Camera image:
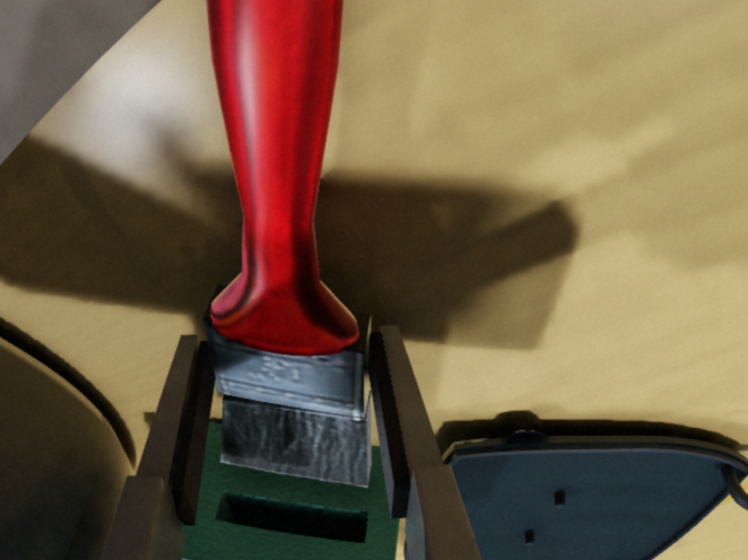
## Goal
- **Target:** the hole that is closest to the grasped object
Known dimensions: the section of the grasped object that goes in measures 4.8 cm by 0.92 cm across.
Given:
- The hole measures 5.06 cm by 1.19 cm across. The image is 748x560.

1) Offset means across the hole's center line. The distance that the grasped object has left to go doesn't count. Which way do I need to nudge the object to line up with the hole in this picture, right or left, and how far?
Left, 2.9 mm
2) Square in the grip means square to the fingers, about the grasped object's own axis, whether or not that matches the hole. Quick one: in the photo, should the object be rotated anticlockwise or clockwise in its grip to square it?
It should be rotated anticlockwise in its grip.
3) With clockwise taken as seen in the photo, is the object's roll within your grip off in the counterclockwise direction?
No
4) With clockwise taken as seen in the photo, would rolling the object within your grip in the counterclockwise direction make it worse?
No
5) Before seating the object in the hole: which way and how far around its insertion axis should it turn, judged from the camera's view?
counterclockwise 2°
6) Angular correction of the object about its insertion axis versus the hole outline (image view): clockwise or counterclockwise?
counterclockwise
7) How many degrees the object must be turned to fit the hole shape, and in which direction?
2° counterclockwise
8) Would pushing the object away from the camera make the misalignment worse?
Yes
